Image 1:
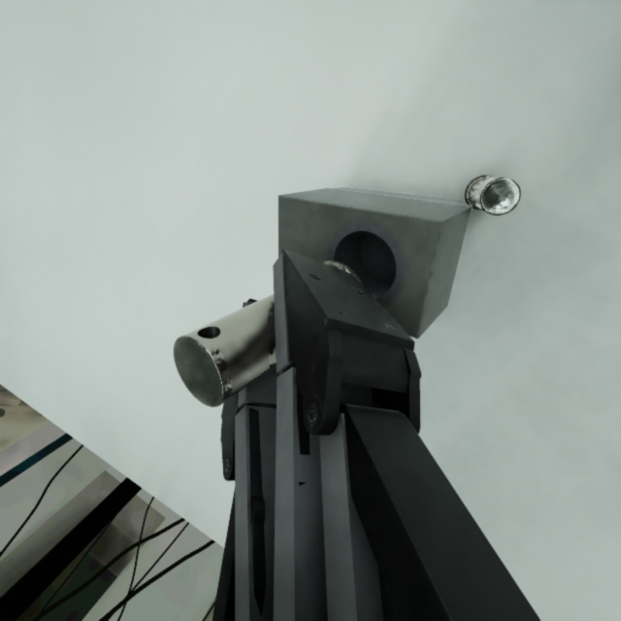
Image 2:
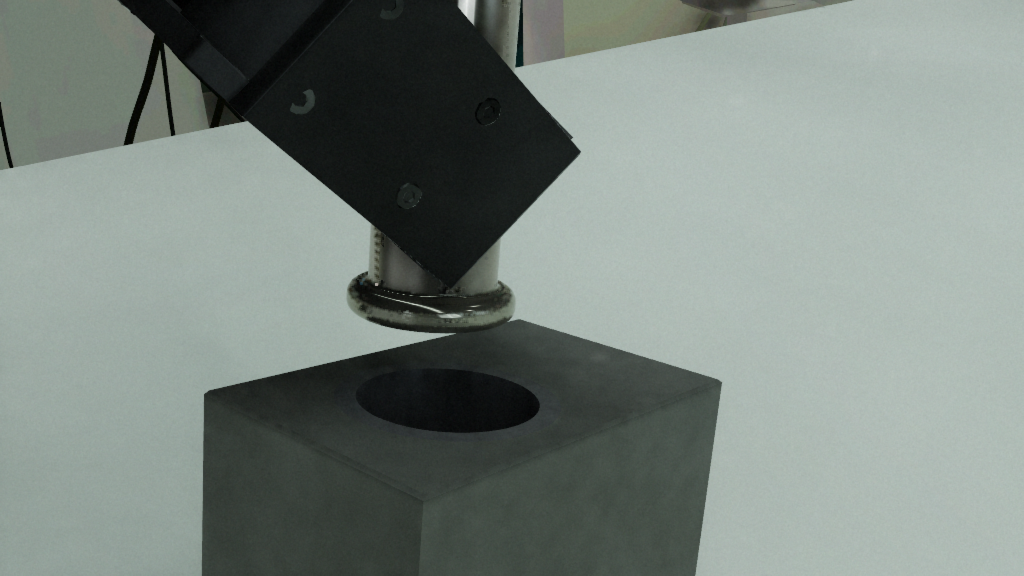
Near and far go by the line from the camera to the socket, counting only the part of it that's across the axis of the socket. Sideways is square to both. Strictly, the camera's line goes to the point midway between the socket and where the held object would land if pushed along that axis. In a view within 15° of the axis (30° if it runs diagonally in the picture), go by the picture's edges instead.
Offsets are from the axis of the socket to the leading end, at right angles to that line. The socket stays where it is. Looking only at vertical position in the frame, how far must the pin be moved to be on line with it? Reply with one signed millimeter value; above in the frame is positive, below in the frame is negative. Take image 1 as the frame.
+4.2 mm
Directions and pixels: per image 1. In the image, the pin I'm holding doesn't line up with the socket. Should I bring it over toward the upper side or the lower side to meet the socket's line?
upper
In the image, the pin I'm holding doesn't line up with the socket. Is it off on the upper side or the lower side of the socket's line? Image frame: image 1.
lower
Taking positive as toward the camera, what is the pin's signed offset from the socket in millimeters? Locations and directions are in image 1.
-9.4 mm
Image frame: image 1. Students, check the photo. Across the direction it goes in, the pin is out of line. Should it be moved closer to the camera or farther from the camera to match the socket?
Closer
